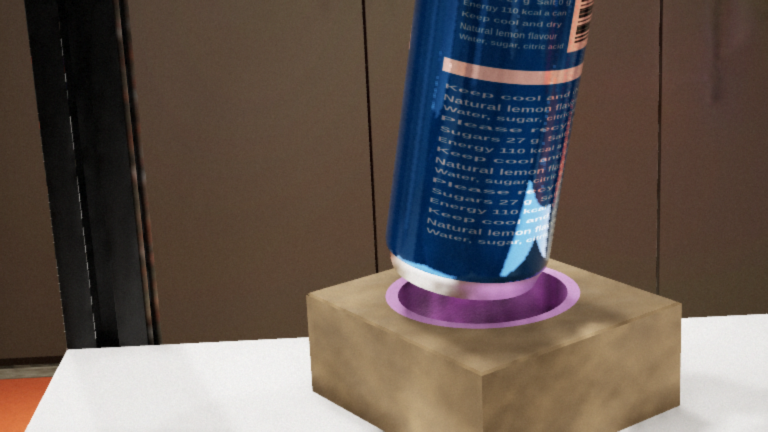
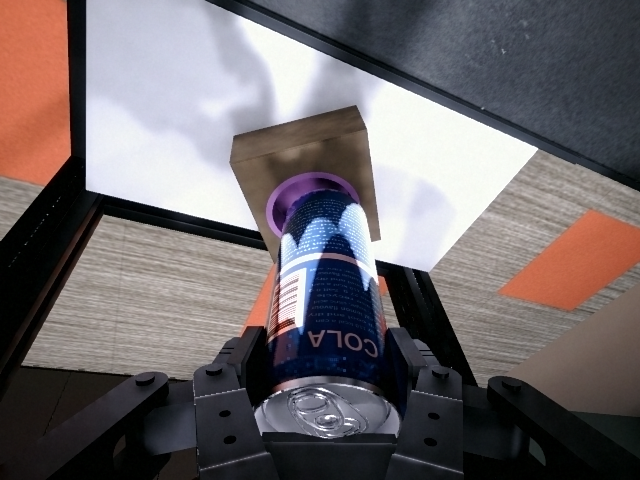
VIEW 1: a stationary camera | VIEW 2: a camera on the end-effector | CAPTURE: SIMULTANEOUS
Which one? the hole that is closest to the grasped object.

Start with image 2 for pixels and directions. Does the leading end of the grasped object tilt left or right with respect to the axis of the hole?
Right
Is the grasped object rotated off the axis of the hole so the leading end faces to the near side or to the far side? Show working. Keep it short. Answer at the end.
Leading end at x=325, y=220
50 mm back along its center line: x=325, y=269
If it were straight, that would be at x=336, y=278
The difference has a component of 9.2 px to the near side
At about 1.23 px/mm, that's 9.2 / 1.23 = 7.5 mm
Its rear end leans asin(7.5 / 50) = 9° that way, so its leading end points to the far side
=> Far side
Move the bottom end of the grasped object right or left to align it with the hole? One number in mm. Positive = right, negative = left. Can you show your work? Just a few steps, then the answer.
Leading end at x=325, y=220, hole at x=313, y=212
Gap along the axis ≈ 8.9 mm
Pushed straight in, it lands at x=323, y=211
Its miss has a component of 10.2 px right
Scale that way ≈ 1.5 px/mm
Offset = 10.2 / 1.5 = 6.8 mm
=> -6.8
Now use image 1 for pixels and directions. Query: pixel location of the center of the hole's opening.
x=482, y=292
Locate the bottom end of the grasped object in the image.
x=463, y=270
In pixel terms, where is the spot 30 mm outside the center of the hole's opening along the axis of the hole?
x=479, y=203
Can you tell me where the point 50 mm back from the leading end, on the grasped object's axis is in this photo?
x=485, y=121
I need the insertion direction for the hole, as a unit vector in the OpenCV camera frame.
[0.05, 0.95, 0.29]
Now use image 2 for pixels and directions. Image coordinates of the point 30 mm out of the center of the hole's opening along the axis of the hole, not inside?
x=318, y=243
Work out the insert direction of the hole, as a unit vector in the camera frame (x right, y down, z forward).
[-0.11, -0.67, 0.73]
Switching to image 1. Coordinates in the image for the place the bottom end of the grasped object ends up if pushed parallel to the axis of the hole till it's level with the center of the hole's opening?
x=464, y=296
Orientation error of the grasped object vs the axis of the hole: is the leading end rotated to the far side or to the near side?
Far side
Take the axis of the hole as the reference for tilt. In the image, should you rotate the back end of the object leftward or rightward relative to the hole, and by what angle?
Leftward, 9°
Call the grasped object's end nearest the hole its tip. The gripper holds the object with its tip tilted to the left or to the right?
The tip is tilted to the left.
